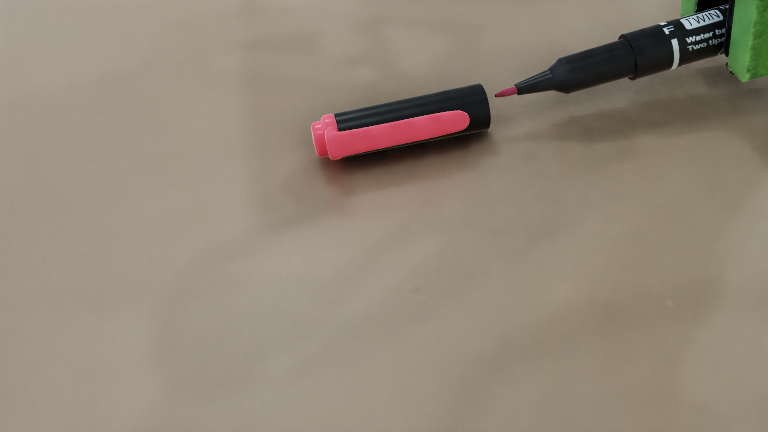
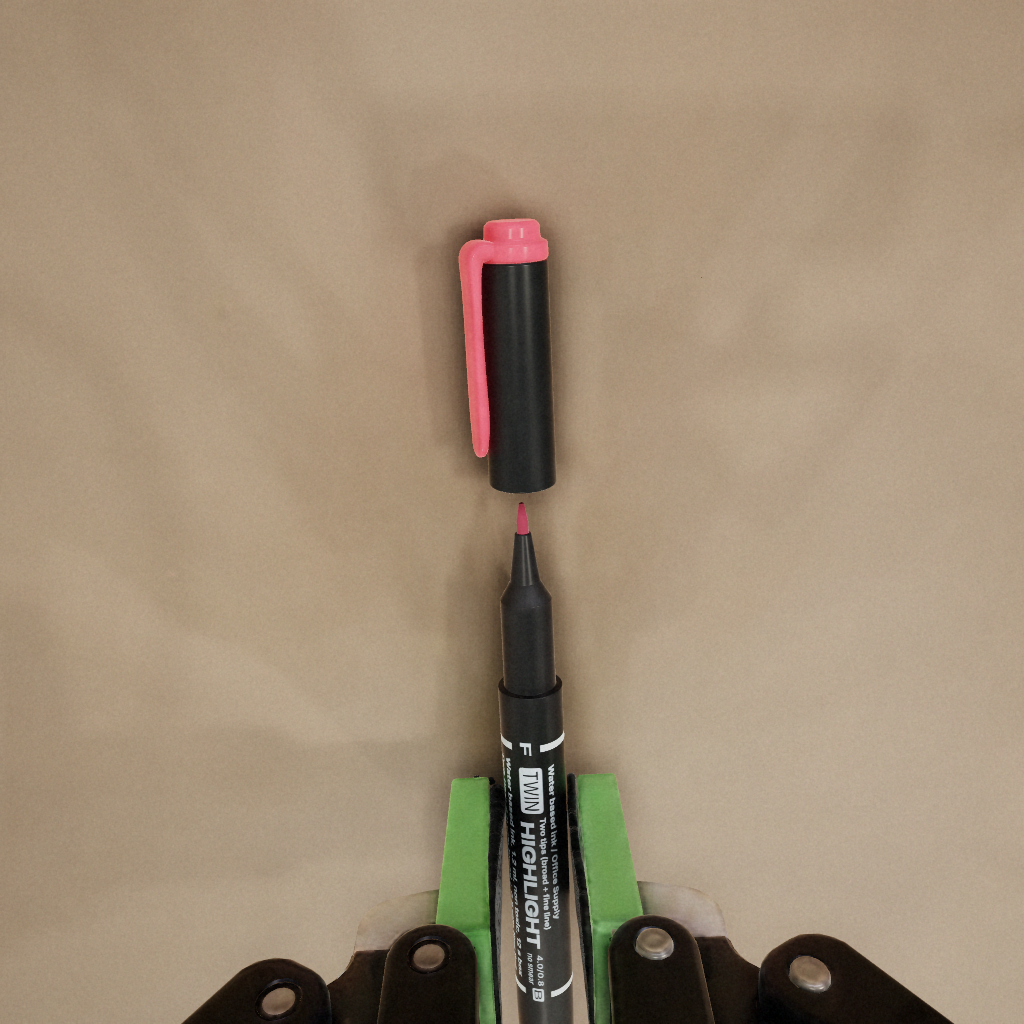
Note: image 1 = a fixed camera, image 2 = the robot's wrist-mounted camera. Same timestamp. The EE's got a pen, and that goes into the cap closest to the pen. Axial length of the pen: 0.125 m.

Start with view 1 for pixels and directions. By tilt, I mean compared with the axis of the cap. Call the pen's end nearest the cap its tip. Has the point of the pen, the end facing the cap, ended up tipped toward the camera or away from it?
Away from it

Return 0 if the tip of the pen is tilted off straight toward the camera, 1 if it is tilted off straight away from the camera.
1

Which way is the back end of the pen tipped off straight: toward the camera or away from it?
The back end is tipped toward the camera.

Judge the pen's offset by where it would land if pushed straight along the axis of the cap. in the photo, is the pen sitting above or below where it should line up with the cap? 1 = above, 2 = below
1

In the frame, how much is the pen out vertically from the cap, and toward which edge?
1.8 mm, toward the top edge

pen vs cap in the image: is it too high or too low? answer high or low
high

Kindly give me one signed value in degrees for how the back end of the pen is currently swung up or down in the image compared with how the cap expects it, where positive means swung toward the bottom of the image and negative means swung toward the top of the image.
-5°

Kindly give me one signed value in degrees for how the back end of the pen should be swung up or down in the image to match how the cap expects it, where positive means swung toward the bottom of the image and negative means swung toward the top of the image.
+5°

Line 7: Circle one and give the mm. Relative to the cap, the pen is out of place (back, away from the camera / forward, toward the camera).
Forward, toward the camera, 1.9 mm
